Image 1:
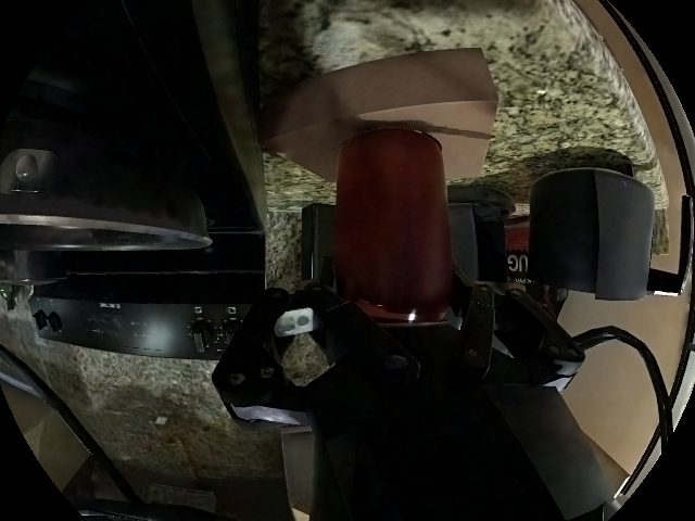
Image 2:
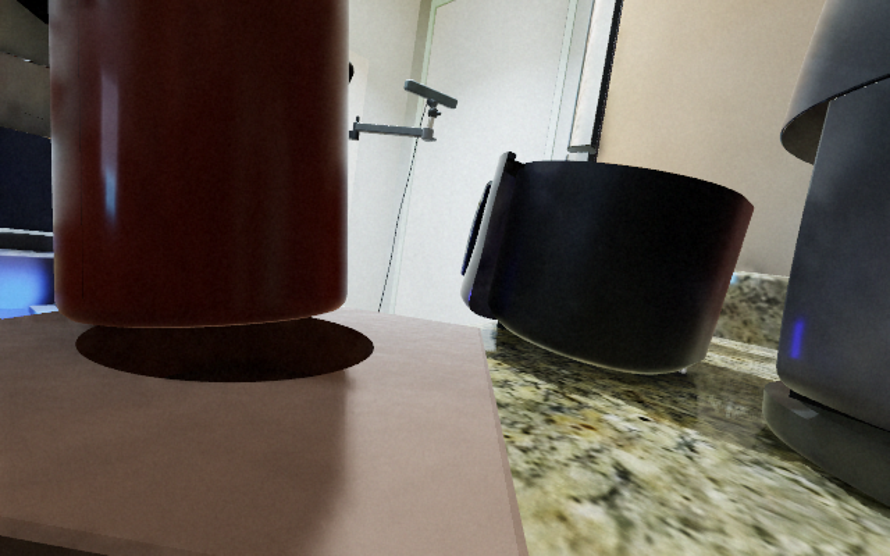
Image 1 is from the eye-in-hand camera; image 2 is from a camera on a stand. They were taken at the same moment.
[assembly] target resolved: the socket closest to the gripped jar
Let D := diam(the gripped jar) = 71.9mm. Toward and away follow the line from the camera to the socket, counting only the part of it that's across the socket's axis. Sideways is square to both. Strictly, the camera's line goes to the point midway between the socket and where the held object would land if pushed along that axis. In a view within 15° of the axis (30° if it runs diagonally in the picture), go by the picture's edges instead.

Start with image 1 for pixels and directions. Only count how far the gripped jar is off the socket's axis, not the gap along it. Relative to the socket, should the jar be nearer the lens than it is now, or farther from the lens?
Farther
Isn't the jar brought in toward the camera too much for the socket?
Yes
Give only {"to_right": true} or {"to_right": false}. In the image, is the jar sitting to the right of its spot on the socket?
{"to_right": false}
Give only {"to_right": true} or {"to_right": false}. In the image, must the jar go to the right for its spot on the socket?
{"to_right": true}
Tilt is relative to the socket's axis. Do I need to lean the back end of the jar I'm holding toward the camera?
No.
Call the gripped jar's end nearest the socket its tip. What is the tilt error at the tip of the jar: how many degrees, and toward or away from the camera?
8° away from the camera
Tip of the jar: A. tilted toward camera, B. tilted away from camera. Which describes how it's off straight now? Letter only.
B
